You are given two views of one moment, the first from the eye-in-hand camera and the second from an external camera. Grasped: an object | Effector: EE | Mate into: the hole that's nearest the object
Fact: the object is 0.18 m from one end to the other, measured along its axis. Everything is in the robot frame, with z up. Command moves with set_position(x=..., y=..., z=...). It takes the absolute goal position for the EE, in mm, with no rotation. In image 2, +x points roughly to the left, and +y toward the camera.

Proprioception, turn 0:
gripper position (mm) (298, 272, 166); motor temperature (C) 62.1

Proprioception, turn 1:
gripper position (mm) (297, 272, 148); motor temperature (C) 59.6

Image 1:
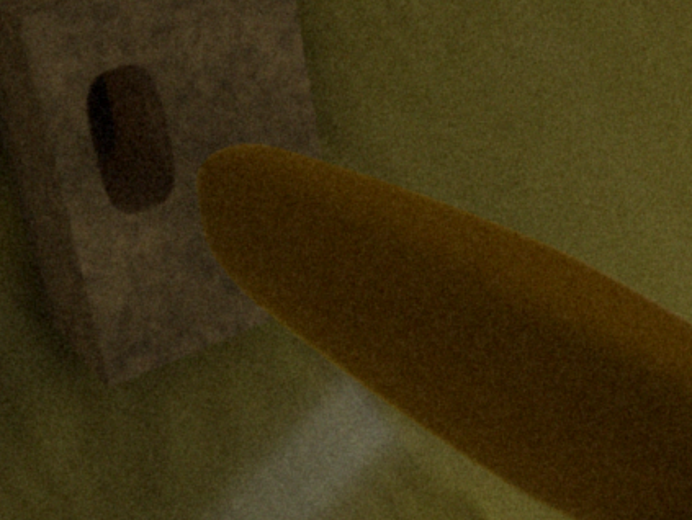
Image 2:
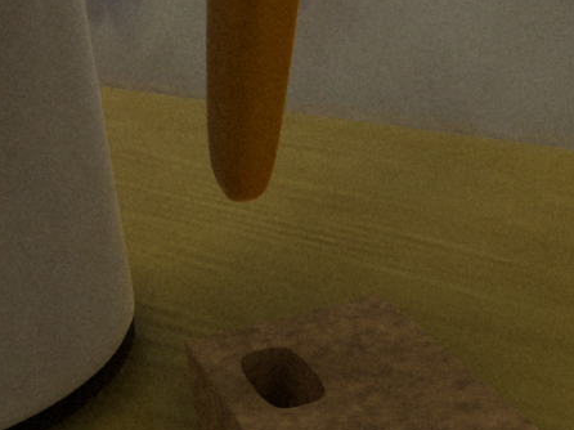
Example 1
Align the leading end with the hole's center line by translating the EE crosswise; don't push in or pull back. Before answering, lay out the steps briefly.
Now at (297, 272, 148)
Move by (-4, 1, 0)
x: 297 - 4 = 293
y: 272 + 1 = 273
z: 148 + 0 = 148
So: set_position(x=293, y=273, z=148)
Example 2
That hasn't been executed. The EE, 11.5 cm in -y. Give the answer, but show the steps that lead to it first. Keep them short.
Now at (297, 272, 148)
Move by (0, -115, 0)
x: 297 + 0 = 297
y: 272 - 115 = 157
z: 148 + 0 = 148
So: set_position(x=297, y=157, z=148)
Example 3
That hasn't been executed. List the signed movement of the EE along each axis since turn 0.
(-1, 0, -18)
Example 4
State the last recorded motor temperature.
59.6 C
